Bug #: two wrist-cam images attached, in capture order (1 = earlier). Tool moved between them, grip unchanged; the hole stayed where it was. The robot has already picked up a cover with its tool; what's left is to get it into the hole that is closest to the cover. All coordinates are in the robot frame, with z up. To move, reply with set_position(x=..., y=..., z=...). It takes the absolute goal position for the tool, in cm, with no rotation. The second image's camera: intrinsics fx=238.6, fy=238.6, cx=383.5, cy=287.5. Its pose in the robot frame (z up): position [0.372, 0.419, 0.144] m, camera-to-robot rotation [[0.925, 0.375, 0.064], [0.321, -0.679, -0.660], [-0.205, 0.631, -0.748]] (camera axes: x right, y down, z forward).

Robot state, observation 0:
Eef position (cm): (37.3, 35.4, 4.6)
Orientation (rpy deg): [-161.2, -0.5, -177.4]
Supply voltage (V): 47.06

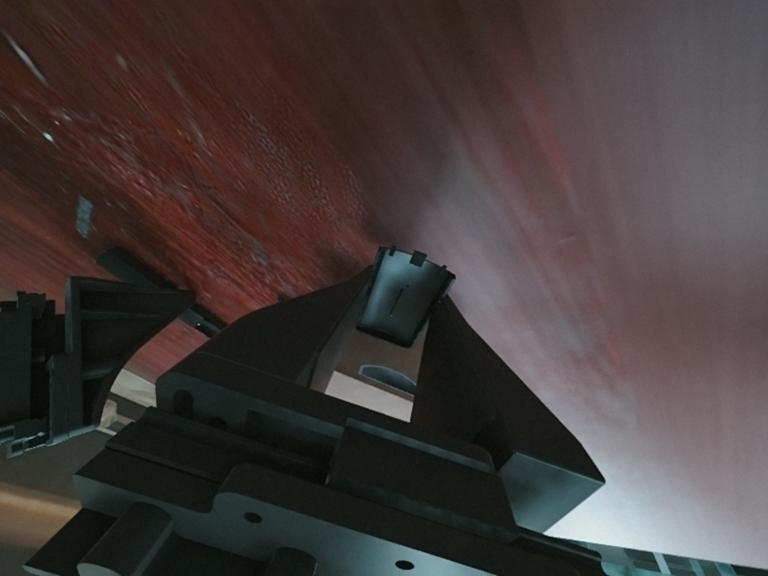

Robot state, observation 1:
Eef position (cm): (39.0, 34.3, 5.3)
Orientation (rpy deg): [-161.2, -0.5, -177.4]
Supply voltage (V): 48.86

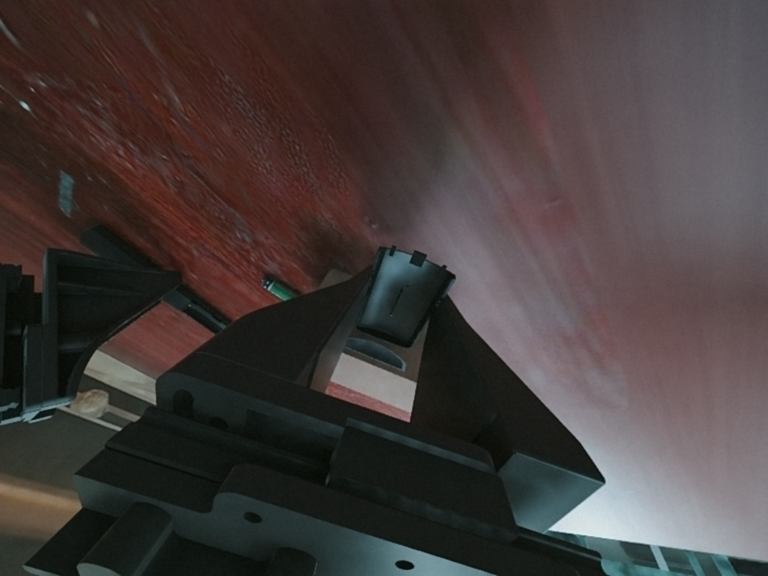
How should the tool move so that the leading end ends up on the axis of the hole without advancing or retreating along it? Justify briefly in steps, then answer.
Now at (39.0, 34.3, 5.3)
Move by (0.0, 0.0, 0.2)
x: 39.0 + 0.0 = 39.0
y: 34.3 + 0.0 = 34.3
z: 5.3 + 0.2 = 5.5
Answer: set_position(x=39.0, y=34.3, z=5.5)
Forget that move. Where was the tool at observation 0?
(37.3, 35.4, 4.6)
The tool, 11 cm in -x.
set_position(x=28.0, y=34.3, z=5.3)
